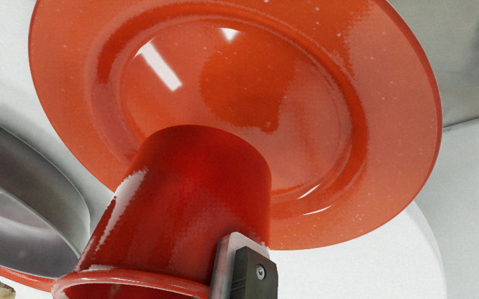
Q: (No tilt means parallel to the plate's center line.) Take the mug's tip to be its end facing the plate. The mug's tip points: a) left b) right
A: a

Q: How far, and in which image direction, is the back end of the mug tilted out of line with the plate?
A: 6° to the right

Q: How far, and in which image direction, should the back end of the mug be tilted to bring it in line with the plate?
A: 6° to the left

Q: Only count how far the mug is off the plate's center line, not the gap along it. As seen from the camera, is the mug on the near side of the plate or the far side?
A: near

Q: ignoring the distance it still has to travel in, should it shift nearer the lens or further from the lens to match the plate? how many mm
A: further from the lens, 10.9 mm
